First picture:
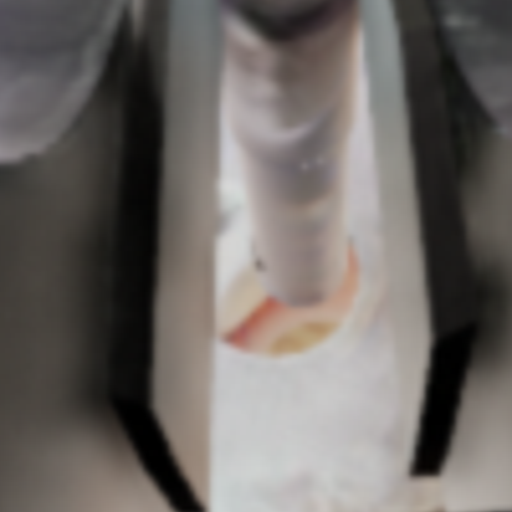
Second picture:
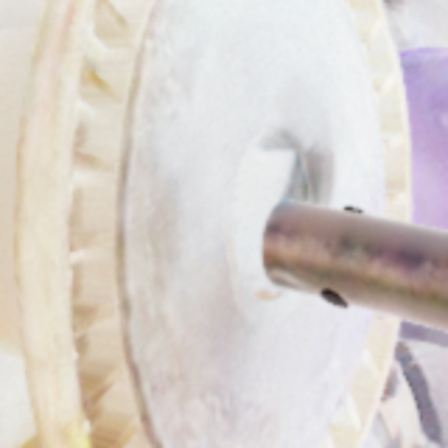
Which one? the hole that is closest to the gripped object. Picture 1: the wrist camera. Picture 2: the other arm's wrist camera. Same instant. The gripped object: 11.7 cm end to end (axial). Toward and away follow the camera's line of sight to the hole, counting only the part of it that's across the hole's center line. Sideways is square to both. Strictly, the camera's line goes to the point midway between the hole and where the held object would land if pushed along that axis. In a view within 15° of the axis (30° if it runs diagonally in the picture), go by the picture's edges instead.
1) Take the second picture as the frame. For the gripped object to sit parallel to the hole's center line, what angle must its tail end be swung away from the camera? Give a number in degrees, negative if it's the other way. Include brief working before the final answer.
If it were straight, the gripped object would be seen about 60° from end-on
It's seen about 57° from end-on
Its tail end leans 60 - 57 = 3° closer to the camera, so its leading end points farther from the camera
So: +3
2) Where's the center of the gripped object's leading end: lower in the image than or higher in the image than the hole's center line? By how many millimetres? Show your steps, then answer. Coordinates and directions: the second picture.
Leading end at (282, 242), hole at (274, 216)
Gap along the axis ≈ 3.5 mm
Pushed straight in, it lands at (265, 240)
Its miss has a component of 24.8 px down in the image
Scale that way ≈ 6.25 px/mm
Offset = 24.8 / 6.25 = 4.0 mm
So: lower, 4.0 mm
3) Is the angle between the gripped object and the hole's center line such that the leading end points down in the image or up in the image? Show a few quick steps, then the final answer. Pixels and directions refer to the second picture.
Leading end at (282, 242)
30 mm back along its center line: (425, 275)
If it were straight, that would be at (430, 263)
The difference has a component of 12.9 px down in the image
At about 7.02 px/mm, that's 12.9 / 7.02 = 1.8 mm
Its tail end leans asin(1.8 / 30) = 3° that way, so its leading end points up in the image
So: up
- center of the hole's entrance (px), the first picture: (274, 275)
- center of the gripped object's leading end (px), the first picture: (301, 266)
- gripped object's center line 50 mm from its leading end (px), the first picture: (294, 161)
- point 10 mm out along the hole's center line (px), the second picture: (320, 222)
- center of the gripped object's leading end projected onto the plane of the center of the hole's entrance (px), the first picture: (303, 272)
